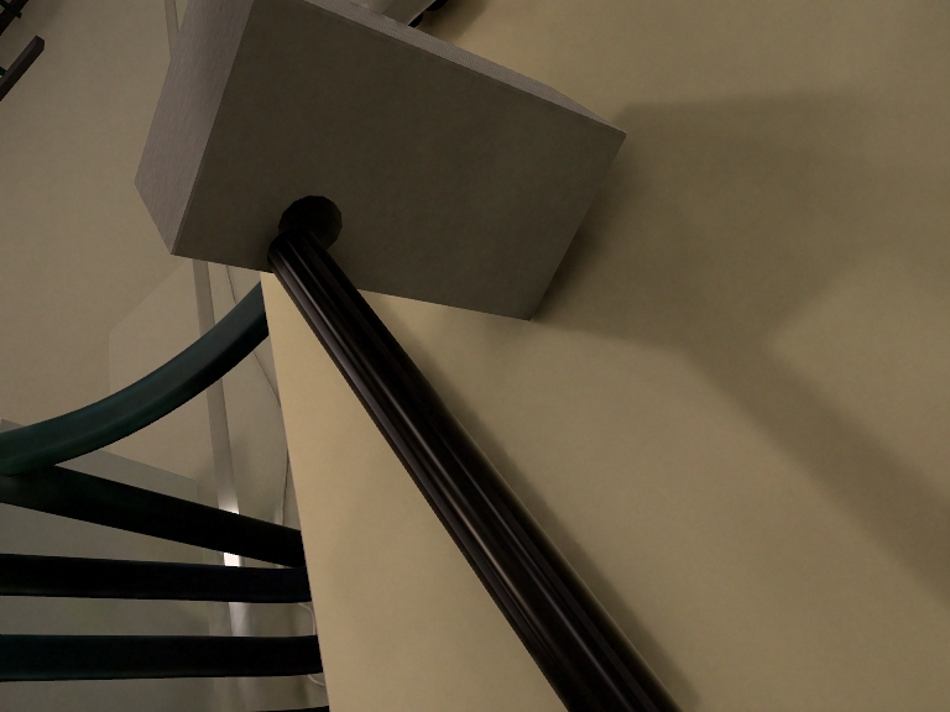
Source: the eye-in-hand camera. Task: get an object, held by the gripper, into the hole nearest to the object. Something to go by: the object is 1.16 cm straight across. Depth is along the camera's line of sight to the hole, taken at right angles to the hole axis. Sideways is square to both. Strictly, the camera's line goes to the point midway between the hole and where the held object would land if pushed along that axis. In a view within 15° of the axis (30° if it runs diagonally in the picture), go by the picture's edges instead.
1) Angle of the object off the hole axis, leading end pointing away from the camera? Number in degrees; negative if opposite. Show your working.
If it were straight, the object would be seen about 34° from end-on
It's seen about 37° from end-on
Its back end leans 37 - 34 = 3° further from the camera, so its leading end points nearer to the camera
Answer: -3
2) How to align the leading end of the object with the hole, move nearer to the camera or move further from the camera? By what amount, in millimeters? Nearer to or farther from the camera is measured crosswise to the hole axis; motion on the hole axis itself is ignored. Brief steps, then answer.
Leading end at (293, 252), hole at (310, 226)
Gap along the axis ≈ 0.9 mm
Pushed straight in, it lands at (292, 250)
Its miss has a component of 8.9 px further from the camera
Scale that way ≈ 4.13 px/mm
Offset = 8.9 / 4.13 = 2.2 mm
Answer: Nearer, 2.2 mm
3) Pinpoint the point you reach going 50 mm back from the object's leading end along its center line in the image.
(399, 399)
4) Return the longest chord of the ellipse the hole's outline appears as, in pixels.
67 px
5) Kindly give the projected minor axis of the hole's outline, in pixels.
57 px
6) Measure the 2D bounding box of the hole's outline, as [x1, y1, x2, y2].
[278, 195, 342, 256]
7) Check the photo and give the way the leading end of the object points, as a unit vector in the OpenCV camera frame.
[-0.50, -0.57, 0.65]
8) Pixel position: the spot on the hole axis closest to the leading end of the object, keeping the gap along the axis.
(312, 228)
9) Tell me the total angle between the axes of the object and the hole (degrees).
3°
